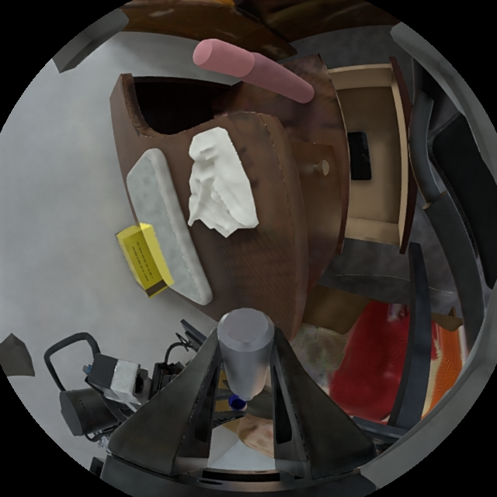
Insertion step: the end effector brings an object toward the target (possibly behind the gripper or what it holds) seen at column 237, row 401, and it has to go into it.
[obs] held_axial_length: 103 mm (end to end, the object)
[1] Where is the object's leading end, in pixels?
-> [246, 394]
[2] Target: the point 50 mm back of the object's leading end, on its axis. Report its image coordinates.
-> [245, 372]
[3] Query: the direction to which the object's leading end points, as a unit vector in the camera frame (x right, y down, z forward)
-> [0.00, 0.88, 0.47]
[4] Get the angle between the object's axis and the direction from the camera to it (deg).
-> 18°
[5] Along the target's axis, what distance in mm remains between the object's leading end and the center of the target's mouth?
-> Can't tell exactly from nearly end-on: roughly 14 to 35 mm. A side view would help.
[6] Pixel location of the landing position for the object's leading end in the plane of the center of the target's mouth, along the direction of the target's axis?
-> [246, 400]
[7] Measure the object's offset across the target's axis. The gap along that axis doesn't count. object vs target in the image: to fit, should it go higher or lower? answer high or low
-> low
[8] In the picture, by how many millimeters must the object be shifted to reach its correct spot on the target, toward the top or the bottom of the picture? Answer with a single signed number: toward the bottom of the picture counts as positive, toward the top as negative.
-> +1.7 mm
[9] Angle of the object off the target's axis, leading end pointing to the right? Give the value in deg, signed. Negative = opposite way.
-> 0
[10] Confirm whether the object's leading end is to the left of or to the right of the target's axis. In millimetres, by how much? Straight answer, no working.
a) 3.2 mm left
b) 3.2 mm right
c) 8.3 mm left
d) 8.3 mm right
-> d
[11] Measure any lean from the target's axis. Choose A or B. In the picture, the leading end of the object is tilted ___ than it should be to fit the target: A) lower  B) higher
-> A
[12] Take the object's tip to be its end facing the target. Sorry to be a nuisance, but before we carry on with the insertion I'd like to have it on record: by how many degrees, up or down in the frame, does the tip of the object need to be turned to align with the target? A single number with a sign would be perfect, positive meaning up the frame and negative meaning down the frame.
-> +3°
